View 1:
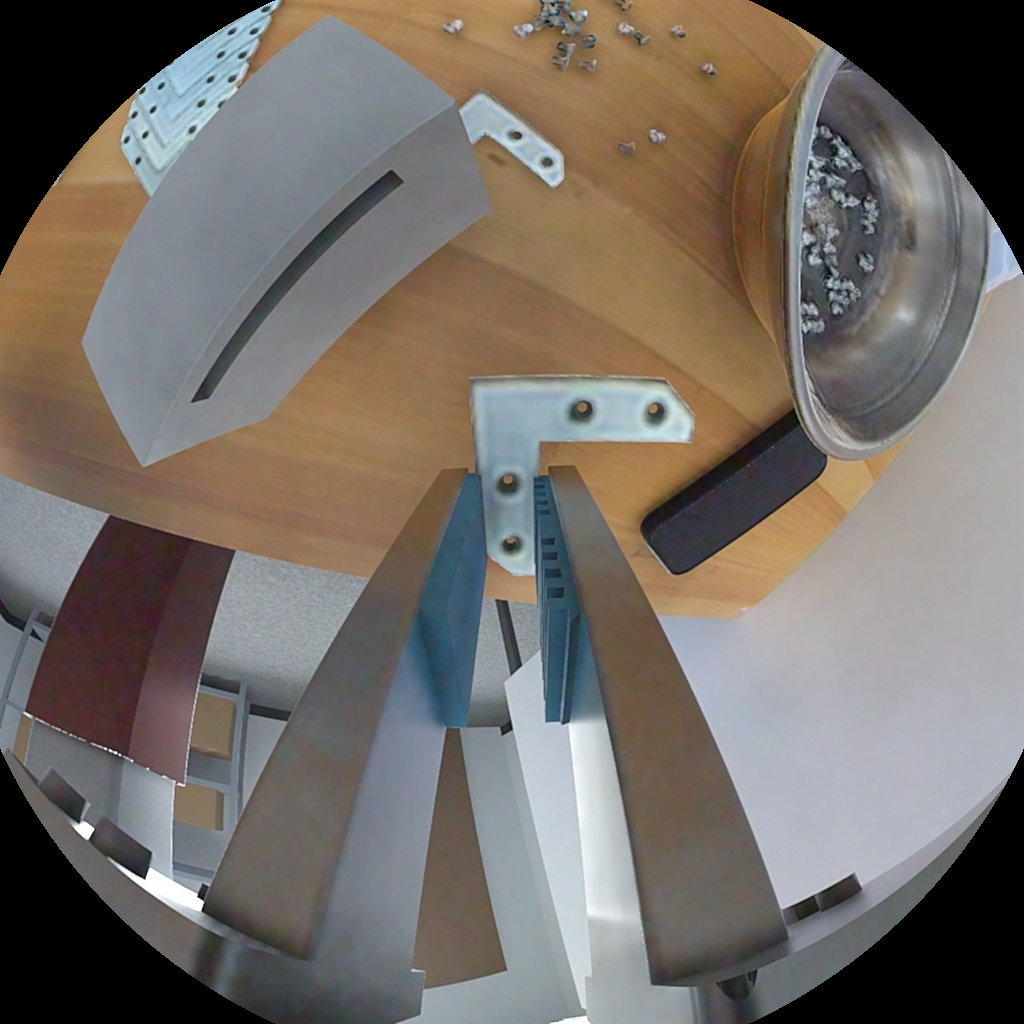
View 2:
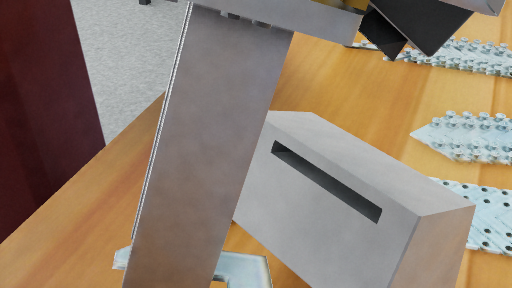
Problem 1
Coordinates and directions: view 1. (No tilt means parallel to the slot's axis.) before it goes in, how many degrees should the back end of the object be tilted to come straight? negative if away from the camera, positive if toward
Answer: +2°
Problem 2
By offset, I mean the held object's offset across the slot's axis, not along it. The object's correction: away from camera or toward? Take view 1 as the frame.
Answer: Toward the camera.
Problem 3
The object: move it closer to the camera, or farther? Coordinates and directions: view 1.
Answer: Closer
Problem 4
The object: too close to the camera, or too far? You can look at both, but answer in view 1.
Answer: Too far
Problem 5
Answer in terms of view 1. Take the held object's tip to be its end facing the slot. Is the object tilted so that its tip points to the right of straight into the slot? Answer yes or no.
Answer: no
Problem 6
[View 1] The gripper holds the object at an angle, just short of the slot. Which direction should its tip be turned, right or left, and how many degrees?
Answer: Right, 11 degrees
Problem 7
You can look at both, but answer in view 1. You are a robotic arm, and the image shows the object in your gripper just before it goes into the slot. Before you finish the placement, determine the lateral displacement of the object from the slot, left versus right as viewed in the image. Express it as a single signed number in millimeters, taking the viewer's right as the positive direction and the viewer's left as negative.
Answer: +17.4 mm
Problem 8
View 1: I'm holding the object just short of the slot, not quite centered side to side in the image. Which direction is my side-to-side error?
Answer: Rightward.
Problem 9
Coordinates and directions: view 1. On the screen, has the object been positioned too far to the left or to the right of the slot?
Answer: It has been positioned too far to the right.
